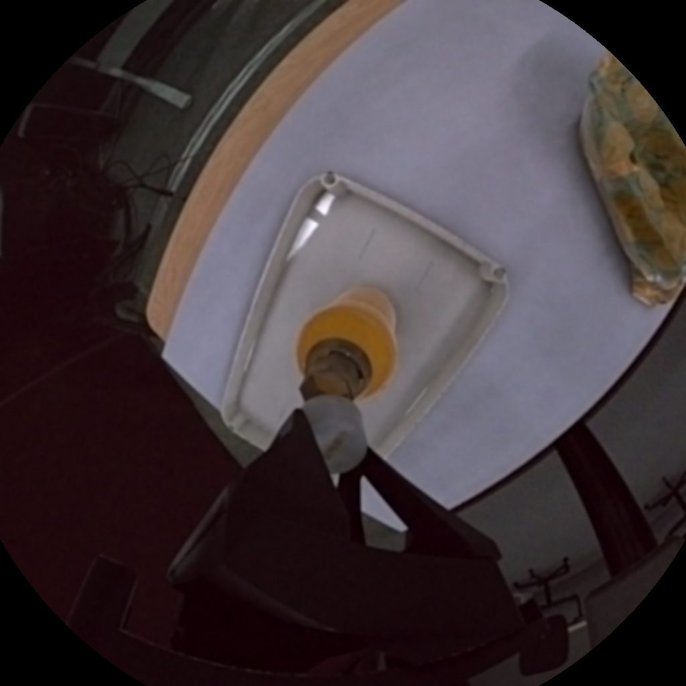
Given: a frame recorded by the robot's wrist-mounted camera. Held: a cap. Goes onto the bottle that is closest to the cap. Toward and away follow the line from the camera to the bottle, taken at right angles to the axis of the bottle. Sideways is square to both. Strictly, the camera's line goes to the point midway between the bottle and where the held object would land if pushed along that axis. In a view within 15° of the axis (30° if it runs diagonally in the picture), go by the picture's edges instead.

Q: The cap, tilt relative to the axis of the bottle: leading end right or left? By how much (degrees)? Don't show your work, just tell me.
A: left, 15 degrees
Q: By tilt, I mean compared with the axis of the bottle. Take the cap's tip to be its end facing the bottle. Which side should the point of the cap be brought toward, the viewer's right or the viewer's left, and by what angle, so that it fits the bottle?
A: The viewer's right, 15°
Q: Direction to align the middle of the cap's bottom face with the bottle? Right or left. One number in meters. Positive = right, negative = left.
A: -0.007
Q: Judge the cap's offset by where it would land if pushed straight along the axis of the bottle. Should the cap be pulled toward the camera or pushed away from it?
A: pulled
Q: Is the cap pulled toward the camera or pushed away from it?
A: pushed
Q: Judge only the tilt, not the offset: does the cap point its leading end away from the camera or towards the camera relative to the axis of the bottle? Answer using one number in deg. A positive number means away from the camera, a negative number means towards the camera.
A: 8
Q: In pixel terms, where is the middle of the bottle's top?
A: (325, 394)
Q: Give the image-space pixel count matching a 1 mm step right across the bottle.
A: 2.2
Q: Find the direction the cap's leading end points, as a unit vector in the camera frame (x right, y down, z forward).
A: [-0.08, -0.34, 0.94]
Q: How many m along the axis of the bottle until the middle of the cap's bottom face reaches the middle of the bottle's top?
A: 0.005 m
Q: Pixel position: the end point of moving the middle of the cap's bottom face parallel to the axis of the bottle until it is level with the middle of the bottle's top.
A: (331, 417)
